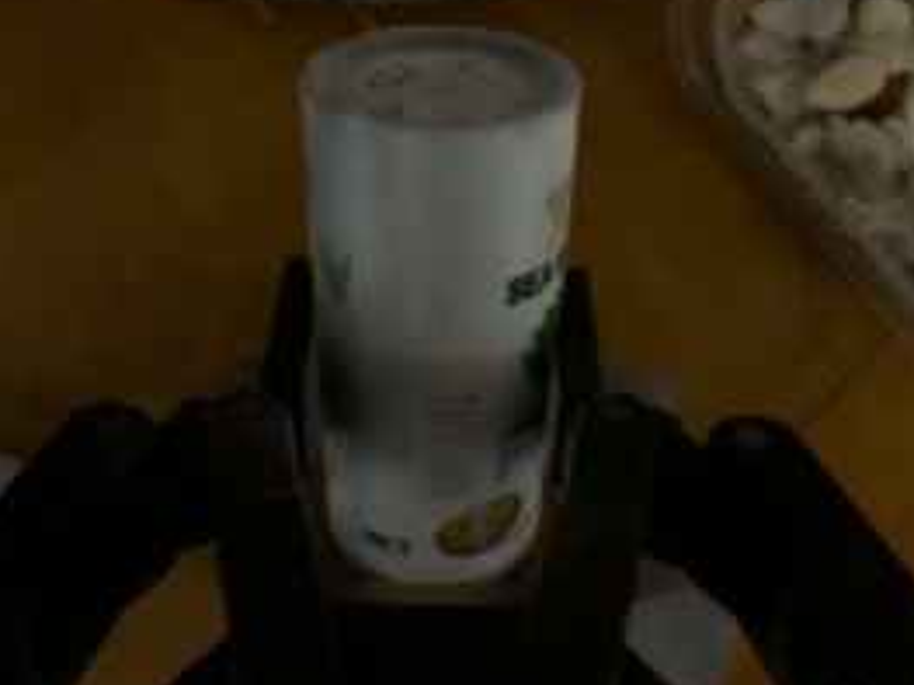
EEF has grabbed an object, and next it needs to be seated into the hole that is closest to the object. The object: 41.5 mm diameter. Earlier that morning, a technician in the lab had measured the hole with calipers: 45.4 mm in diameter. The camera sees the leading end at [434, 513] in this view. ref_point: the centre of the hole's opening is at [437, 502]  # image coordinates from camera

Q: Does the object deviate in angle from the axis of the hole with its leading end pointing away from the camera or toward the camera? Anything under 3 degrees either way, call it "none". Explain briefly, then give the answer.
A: If it were straight, the object would be seen about 48° from end-on
It's seen about 44° from end-on
Its rear end leans 48 - 44 = 4° toward the camera, so its leading end points away from the camera
=> away

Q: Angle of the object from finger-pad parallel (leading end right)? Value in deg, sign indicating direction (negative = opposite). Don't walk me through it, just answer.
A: 0

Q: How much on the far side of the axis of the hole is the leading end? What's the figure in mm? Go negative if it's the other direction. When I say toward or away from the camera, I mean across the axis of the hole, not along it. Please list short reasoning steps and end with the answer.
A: Leading end at [434, 513], hole at [437, 502]
Gap along the axis ≈ 1.6 mm
Pushed straight in, it lands at [434, 519]
Its miss has a component of 17.2 px toward the camera
Scale that way ≈ 3.34 px/mm
Offset = 17.2 / 3.34 = 5.1 mm
=> -5.1
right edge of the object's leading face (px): [539, 514]
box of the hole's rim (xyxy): [324, 434, 549, 583]
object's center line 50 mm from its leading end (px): [437, 302]
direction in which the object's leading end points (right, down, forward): [-0.01, 0.81, 0.59]
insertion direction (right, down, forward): [-0.01, 0.85, 0.53]
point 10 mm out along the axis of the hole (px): [437, 464]
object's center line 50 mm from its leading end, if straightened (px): [437, 290]
